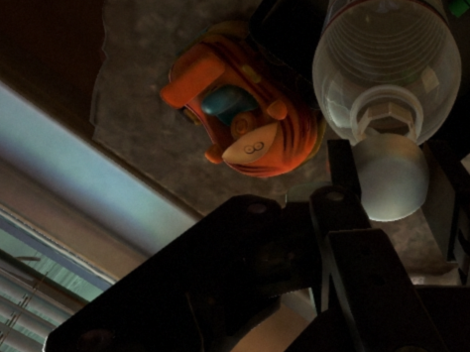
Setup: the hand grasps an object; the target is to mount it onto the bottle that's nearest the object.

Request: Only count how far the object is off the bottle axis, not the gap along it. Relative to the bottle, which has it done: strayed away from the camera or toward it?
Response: toward
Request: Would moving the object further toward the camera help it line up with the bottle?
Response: No
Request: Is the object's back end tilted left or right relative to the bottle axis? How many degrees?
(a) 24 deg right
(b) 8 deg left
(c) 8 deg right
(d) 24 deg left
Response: c
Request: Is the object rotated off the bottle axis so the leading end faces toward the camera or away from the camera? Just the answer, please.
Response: away
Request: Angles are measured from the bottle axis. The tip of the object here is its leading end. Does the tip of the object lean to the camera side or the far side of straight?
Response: It leans to the far side, by 3°.
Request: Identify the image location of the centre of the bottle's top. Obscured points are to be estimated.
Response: (386, 138)
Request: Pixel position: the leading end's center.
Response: (383, 170)
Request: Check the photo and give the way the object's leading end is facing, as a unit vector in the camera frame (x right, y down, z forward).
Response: [-0.02, -0.52, 0.85]
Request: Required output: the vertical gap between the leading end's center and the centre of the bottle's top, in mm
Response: 27.5 mm
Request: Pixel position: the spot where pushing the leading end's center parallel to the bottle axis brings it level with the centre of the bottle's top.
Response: (383, 125)
